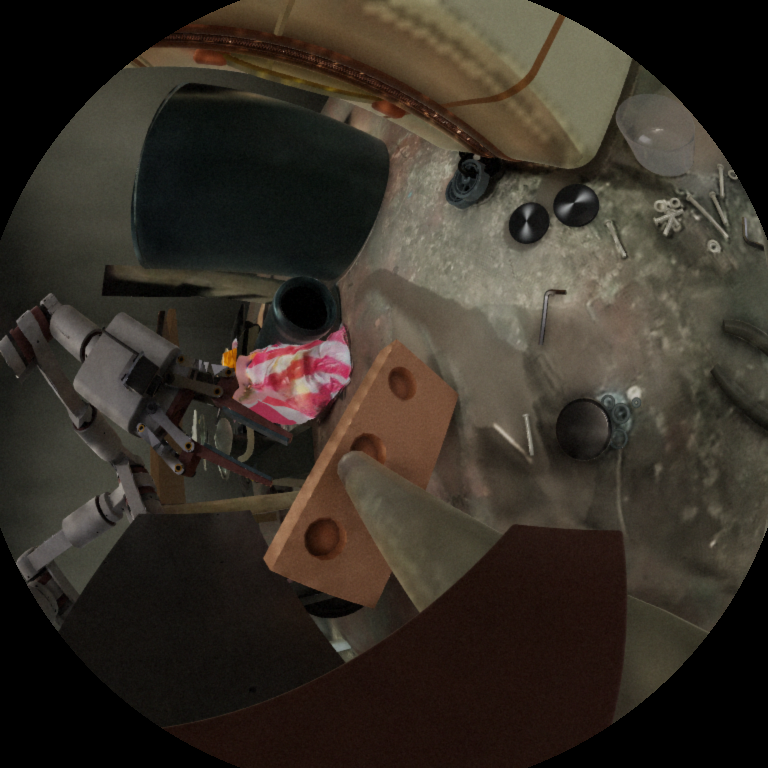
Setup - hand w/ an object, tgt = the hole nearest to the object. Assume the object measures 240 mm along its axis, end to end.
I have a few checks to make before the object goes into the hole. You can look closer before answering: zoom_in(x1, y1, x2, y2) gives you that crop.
zoom_in(260, 360, 460, 560)
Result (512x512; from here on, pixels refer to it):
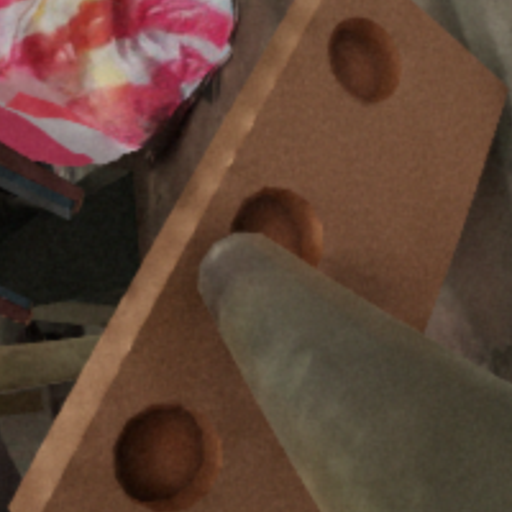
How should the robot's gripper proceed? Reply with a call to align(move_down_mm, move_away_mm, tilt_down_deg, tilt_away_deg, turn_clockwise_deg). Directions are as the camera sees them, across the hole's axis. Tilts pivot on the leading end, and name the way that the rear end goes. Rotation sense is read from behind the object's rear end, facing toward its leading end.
align(-9.9, 17.9, -13, 18, 0)
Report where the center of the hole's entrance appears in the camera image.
[278, 239]
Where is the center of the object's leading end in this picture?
[244, 276]
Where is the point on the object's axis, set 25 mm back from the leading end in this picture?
[261, 298]
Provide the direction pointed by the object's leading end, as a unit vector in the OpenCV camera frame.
[-0.27, 0.06, 0.96]
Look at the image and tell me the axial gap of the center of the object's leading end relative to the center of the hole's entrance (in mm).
8.4
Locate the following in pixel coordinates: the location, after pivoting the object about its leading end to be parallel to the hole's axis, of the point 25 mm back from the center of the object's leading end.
[287, 273]
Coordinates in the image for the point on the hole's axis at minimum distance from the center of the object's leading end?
[292, 237]
